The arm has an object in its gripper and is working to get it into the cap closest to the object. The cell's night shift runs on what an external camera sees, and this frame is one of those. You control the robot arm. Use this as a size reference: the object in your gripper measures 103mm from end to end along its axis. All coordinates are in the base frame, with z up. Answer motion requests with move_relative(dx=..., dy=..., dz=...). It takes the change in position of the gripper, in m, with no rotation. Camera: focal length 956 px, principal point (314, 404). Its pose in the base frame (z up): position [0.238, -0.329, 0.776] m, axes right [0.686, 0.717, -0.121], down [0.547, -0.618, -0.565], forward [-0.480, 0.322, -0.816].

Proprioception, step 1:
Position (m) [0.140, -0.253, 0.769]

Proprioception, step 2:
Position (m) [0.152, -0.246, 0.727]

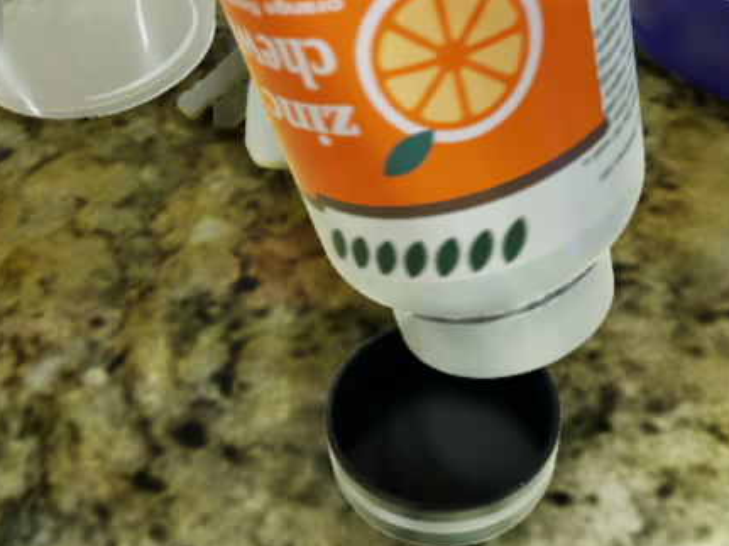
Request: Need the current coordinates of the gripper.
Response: [0.152, -0.246, 0.727]

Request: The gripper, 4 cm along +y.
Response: move_relative(dx=0.000, dy=0.040, dz=0.000)

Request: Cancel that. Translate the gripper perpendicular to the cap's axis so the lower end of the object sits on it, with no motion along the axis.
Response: move_relative(dx=0.004, dy=-0.021, dz=0.000)
